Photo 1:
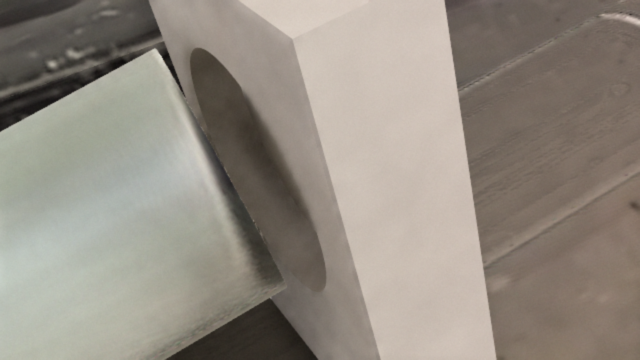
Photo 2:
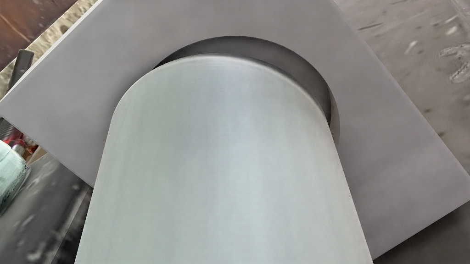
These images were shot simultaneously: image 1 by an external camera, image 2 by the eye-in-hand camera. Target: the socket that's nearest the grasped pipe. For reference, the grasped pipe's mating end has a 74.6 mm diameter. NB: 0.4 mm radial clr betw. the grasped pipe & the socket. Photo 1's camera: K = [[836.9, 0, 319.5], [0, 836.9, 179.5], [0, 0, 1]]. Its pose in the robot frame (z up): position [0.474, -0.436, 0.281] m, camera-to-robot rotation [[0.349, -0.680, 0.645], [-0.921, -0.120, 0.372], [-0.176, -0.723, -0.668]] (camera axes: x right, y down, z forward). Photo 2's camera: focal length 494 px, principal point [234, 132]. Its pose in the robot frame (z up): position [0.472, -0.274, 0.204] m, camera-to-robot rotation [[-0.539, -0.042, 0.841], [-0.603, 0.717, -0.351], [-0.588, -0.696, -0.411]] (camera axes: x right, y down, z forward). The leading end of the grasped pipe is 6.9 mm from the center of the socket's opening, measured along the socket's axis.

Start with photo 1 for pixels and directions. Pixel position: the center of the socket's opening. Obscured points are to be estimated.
[254, 172]
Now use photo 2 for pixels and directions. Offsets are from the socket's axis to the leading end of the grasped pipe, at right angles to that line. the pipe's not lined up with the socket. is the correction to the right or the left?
to the right
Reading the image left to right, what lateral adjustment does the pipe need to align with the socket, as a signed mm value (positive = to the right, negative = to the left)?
+5 mm
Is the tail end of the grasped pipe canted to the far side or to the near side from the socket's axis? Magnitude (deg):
far side, 8.7°
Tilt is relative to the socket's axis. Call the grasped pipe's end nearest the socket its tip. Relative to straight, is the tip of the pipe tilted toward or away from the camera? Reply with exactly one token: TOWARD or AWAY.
TOWARD
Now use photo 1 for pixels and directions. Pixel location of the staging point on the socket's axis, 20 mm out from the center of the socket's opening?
[190, 206]
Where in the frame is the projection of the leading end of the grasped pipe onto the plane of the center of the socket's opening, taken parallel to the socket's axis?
[245, 156]
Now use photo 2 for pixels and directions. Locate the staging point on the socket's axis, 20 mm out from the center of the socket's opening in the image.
[237, 169]
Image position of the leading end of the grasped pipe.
[220, 148]
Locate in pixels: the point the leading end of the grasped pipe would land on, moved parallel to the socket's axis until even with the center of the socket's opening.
[219, 138]
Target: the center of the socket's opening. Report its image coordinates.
[234, 138]
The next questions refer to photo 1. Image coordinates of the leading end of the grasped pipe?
[223, 168]
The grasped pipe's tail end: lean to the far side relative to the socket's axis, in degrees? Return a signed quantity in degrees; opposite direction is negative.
8.5
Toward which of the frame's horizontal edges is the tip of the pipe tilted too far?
Toward the top edge
